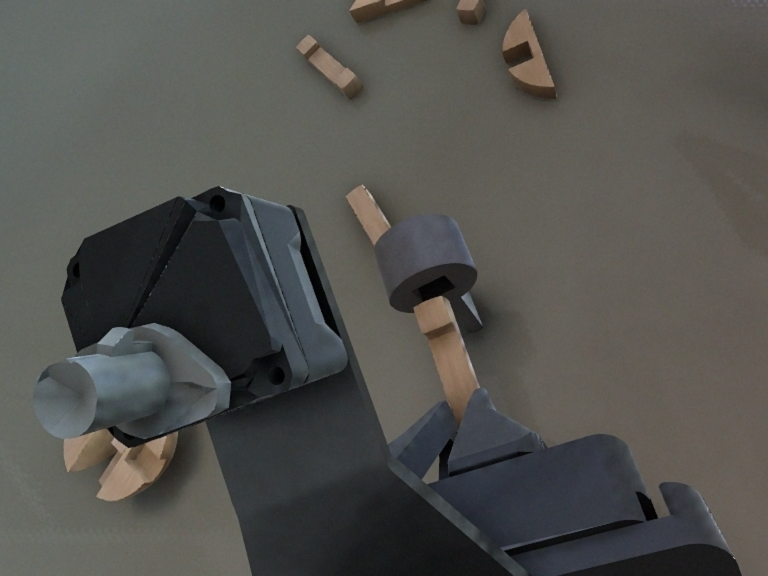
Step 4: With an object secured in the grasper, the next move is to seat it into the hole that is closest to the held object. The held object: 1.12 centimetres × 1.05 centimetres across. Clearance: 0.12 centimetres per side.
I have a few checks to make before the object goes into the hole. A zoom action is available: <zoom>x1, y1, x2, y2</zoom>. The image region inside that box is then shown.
<zoom>340, 250, 520, 430</zoom>
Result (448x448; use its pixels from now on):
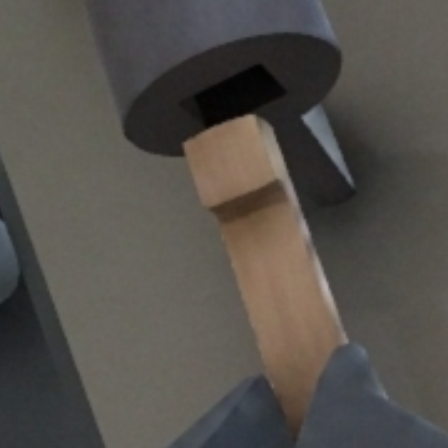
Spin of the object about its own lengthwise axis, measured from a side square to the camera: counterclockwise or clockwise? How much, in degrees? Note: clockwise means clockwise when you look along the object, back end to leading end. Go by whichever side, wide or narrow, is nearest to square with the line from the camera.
Counterclockwise, 12°
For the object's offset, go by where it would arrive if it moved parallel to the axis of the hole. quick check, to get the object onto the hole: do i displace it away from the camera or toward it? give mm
away from the camera, 3.9 mm
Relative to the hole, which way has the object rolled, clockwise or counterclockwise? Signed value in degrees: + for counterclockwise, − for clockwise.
-1
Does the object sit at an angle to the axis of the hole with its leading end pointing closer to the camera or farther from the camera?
Closer
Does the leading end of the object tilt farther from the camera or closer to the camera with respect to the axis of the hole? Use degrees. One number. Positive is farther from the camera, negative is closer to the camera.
-7
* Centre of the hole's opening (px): [233, 98]
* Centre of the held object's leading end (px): [224, 127]
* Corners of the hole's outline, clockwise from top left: [176, 103], [260, 62], [288, 93], [208, 131]
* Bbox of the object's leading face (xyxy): [178, 104, 270, 149]
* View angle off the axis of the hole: 63°
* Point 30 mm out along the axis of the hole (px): [300, 279]
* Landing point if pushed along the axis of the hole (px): [212, 93]
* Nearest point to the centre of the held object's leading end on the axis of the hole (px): [246, 132]
